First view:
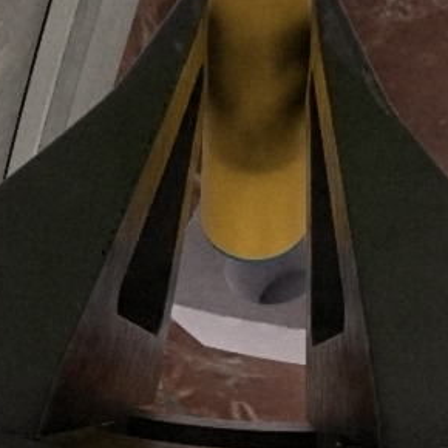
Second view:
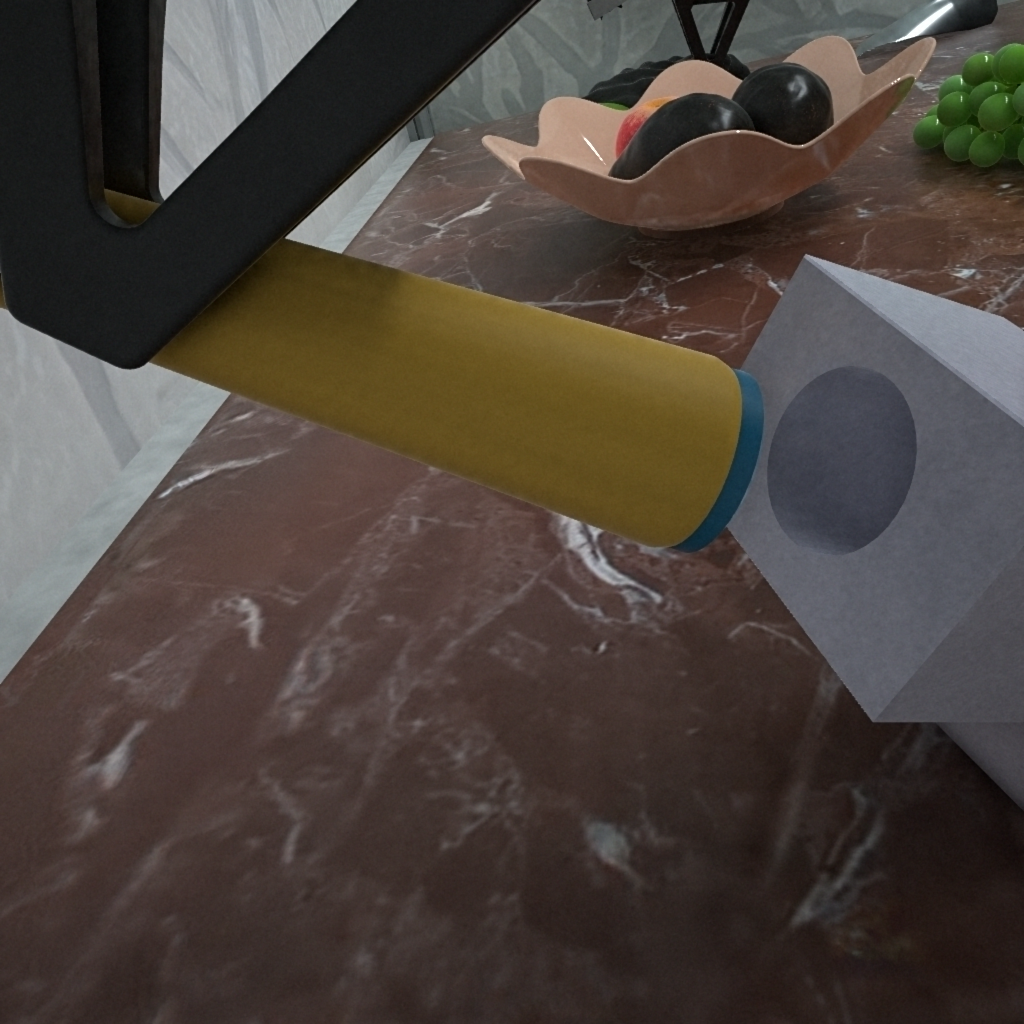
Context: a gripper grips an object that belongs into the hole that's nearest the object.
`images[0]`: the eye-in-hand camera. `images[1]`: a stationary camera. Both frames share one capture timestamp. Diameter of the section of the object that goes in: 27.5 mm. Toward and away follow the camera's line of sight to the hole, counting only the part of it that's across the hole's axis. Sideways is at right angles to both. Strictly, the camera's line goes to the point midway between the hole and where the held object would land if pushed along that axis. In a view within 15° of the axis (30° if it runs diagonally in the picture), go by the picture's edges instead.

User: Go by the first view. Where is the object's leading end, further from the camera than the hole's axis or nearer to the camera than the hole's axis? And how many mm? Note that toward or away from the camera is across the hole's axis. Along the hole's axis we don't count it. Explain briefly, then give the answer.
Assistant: The first view: leading end at (254, 222), hole at (273, 263)
The second view: leading end at (715, 463), hole at (834, 461)
Let g be the gap along the axis, d the offset away from the first view's camera, and s the offset to the right in the first view
s ≈ 1.3 mm
In the first view it looks 12.8 mm out along the axis: 0.47 g + 0.88 d - 0.01 s = 12.8
In the second view it looks 15.4 mm out along the axis: 0.7 g - 0.17 d + 0.7 s = 15.4
Solving: g = 21.5 mm, d = 3.1 mm
Answer: Further, 3.1 mm
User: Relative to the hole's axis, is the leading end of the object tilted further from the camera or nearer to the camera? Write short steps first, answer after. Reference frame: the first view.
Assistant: Leading end at (254, 222)
50 mm back along its center line: (257, 128)
If it were straight, that would be at (196, 117)
The difference has a component of 30.3 px nearer to the camera
At about 3.41 px/mm, that's 30.3 / 3.41 = 8.9 mm
Its back end leans asin(8.9 / 50) = 10° that way, so its leading end points further from the camera
Answer: Further
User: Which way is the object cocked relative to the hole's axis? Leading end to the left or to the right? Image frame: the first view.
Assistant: Left
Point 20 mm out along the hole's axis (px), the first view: (256, 235)
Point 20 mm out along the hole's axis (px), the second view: (731, 442)
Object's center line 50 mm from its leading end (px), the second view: (369, 352)
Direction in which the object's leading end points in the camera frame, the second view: [0.93, 0.27, 0.24]
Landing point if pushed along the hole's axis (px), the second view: (827, 482)
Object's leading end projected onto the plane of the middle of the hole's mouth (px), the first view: (273, 253)
